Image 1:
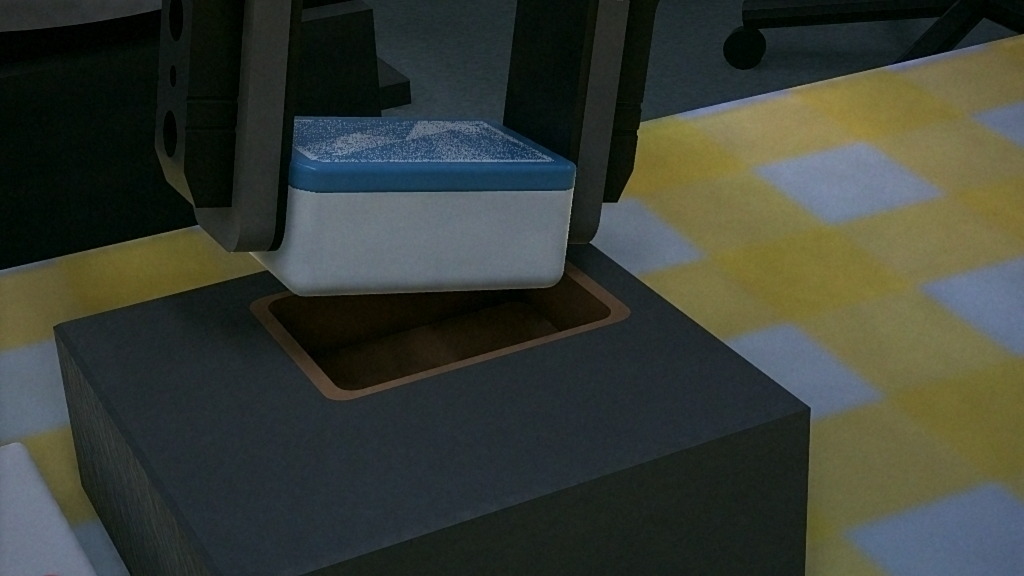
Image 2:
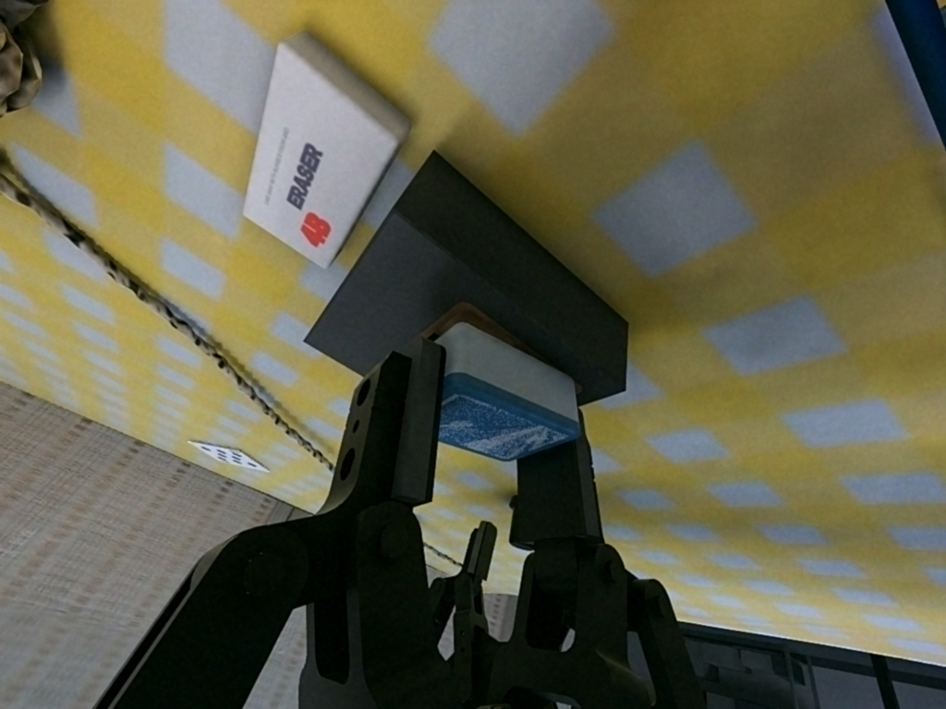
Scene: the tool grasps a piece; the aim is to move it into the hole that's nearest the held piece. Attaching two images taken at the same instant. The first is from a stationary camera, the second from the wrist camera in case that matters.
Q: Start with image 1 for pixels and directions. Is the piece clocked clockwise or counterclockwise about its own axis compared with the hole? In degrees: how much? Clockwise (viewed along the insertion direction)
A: 2° clockwise
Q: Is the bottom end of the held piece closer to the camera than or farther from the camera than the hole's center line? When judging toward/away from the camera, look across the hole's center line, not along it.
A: Farther
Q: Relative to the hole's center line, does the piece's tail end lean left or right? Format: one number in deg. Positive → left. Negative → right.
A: -10
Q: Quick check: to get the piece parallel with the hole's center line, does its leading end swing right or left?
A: Right
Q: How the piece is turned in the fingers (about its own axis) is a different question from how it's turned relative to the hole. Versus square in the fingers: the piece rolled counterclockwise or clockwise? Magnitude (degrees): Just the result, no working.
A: 0°
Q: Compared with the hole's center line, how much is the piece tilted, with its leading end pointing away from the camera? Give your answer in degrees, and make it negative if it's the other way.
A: -10
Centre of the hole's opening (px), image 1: (437,308)
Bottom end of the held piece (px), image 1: (392,264)
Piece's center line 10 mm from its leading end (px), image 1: (398,199)
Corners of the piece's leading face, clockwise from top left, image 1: (224,238), (477,233), (564,291), (292,301)
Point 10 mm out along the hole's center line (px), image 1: (433,248)
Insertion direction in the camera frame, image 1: [0.04, 0.89, 0.46]
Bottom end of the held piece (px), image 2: (487,371)
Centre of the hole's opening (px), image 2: (491,368)
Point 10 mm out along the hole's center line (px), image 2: (483,394)
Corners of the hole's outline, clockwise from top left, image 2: (411,350), (466,306), (576,388), (509,413)
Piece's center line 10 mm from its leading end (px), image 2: (486,401)
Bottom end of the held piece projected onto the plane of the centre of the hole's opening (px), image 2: (492,355)
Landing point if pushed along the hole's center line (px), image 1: (395,301)
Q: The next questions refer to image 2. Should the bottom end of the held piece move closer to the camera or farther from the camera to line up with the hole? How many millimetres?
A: 6.9 mm farther
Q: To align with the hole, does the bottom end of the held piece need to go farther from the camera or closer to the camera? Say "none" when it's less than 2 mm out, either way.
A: Farther
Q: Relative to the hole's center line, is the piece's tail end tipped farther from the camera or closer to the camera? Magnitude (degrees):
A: 2° farther
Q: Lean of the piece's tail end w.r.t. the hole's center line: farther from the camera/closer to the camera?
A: Farther
